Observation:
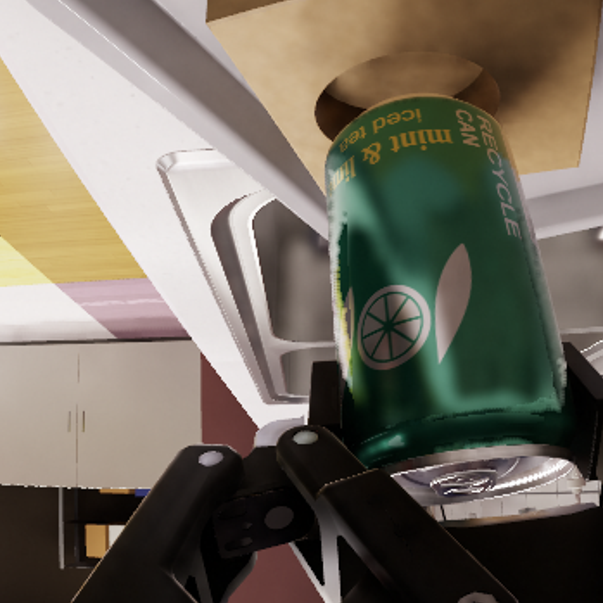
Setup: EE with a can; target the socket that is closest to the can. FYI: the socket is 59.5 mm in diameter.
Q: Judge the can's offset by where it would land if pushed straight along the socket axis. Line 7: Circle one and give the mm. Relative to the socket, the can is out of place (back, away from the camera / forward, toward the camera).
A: Back, away from the camera, 2.9 mm
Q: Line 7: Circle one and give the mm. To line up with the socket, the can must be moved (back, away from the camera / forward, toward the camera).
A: Forward, toward the camera, 2.9 mm
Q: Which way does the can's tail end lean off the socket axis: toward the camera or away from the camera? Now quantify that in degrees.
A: 11° toward
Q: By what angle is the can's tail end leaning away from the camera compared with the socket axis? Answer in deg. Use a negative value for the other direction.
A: -11
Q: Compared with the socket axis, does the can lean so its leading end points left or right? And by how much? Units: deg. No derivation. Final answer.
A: 2° left
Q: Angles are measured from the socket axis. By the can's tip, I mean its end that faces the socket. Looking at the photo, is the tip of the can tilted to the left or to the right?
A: To the left.
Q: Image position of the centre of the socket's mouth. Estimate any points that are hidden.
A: (408, 110)
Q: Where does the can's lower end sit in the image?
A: (414, 145)
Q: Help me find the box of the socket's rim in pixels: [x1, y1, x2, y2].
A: [314, 51, 499, 156]
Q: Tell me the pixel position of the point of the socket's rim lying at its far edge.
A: (414, 155)
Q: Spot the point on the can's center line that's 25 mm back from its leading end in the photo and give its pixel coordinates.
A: (425, 208)
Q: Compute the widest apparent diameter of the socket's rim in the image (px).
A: 186
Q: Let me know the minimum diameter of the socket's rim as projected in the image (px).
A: 103
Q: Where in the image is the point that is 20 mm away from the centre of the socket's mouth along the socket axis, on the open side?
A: (415, 164)
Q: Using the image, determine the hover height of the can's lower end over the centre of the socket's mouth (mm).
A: 11.5
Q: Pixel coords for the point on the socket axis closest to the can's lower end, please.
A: (412, 140)
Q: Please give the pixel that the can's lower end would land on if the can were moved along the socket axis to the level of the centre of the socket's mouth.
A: (409, 115)
